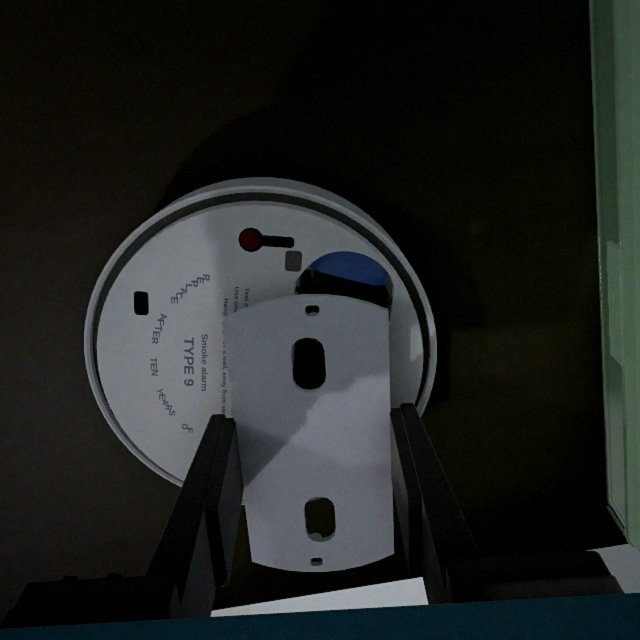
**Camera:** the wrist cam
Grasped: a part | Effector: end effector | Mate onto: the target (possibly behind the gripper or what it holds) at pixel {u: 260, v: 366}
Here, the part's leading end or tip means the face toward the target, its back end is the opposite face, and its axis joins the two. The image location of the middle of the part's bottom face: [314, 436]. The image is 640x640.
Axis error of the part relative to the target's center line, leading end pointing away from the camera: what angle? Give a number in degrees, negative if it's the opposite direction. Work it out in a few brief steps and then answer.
If it were straight, the part would be seen about 32° from end-on
It's seen about 32° from end-on
Its back end leans 32 - 32 = 0°
So: 0

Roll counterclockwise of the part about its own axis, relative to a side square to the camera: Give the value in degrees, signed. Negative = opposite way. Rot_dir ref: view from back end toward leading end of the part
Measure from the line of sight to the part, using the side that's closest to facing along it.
0

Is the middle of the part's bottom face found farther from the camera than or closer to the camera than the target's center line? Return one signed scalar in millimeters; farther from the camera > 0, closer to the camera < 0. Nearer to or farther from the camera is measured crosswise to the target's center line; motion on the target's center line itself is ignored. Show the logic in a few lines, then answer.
Leading end at [314, 436], target at [260, 366]
Gap along the axis ≈ 8.4 mm
Pushed straight on, it lands at [314, 420]
Its miss has a component of 51.1 px farther from the camera
Scale that way ≈ 3.04 px/mm
Offset = 51.1 / 3.04 = 16.8 mm
So: +16.8
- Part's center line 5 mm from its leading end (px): [314, 445]
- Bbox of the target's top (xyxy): [96, 207, 424, 498]
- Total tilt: 0 degrees
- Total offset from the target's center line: 23.7 mm
